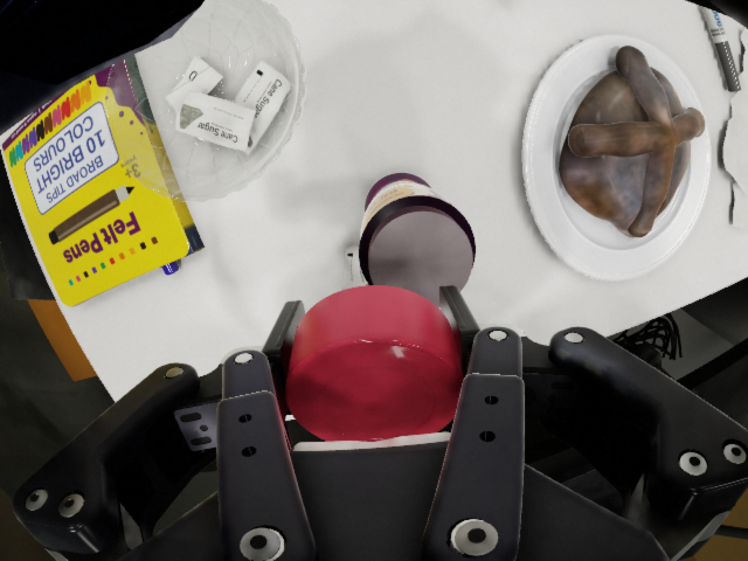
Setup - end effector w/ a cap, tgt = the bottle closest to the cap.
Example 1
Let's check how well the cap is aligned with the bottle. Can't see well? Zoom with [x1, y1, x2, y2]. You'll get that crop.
[220, 180, 560, 520]
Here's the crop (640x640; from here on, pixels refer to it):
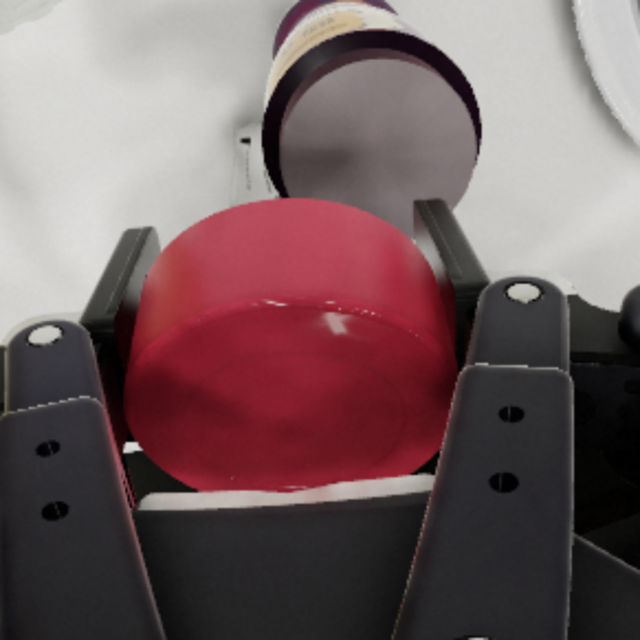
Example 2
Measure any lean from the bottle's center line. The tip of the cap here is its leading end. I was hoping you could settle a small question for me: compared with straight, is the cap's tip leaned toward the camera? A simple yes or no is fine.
Yes
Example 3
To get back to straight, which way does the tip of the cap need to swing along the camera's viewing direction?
Away from the camera
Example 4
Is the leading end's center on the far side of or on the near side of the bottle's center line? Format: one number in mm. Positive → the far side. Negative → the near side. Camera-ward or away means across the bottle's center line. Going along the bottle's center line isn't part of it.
+10.1
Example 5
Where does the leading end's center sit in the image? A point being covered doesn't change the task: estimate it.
[290, 320]
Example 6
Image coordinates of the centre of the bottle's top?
[379, 156]
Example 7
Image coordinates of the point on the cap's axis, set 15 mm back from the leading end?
[292, 389]
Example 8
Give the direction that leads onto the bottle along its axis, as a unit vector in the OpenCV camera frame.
[-0.01, -0.38, 0.92]
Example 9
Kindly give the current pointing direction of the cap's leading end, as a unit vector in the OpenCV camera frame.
[-0.02, -0.55, 0.83]
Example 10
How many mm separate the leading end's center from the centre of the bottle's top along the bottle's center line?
41.0 mm
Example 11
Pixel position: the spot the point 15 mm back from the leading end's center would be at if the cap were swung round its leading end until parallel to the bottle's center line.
[291, 375]
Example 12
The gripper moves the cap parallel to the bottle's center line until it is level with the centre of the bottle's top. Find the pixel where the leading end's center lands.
[289, 216]
